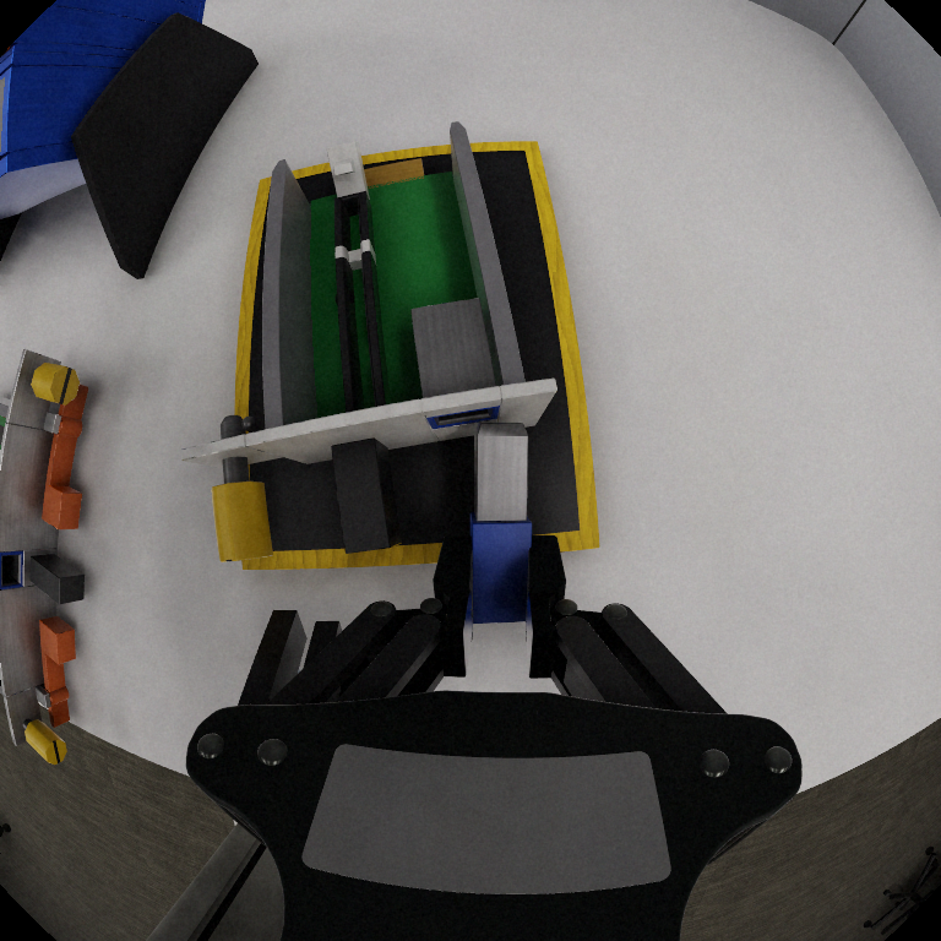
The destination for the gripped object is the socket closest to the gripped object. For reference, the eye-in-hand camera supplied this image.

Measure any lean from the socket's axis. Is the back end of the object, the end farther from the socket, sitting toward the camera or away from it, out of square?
Away from it
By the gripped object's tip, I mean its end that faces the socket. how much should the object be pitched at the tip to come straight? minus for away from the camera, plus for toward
-13°
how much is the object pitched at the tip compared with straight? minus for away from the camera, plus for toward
+13°
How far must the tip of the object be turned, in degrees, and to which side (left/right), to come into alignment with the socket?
10 degrees, left
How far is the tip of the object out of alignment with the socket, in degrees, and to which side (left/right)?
10 degrees, right
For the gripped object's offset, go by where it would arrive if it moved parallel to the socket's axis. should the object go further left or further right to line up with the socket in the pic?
further left
